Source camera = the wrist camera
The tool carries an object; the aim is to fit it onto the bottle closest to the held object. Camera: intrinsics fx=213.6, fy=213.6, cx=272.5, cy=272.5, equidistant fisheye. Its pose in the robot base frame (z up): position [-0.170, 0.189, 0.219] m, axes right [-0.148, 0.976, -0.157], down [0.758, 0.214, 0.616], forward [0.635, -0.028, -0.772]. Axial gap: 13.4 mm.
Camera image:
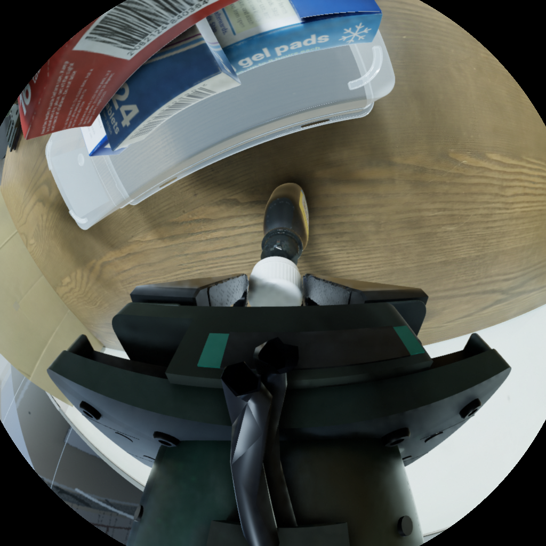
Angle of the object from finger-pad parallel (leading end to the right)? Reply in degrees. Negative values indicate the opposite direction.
1

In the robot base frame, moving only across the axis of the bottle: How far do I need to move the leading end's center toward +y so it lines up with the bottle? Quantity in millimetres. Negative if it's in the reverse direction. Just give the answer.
-0.3

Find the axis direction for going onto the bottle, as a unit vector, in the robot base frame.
[0.00, 0.00, -1.00]

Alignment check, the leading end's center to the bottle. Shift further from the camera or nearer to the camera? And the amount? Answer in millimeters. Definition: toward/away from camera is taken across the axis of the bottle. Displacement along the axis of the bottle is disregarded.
nearer, 2.4 mm

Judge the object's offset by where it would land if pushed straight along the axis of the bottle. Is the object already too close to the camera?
No

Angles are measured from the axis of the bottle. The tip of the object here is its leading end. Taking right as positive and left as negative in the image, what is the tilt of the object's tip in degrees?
-7°

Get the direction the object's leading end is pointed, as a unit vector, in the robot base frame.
[0.02, -0.13, -0.99]

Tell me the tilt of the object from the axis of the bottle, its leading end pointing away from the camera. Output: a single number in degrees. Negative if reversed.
1

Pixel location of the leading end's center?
(275, 275)

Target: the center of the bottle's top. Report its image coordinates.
(278, 259)

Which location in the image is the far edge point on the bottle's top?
(275, 273)

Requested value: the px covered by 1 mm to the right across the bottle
1.6

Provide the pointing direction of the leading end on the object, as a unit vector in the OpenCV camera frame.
[0.03, -0.62, 0.78]

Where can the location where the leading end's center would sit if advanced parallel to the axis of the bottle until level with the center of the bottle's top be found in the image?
(278, 262)

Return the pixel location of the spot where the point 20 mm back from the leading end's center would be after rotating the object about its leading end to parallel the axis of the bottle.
(270, 299)
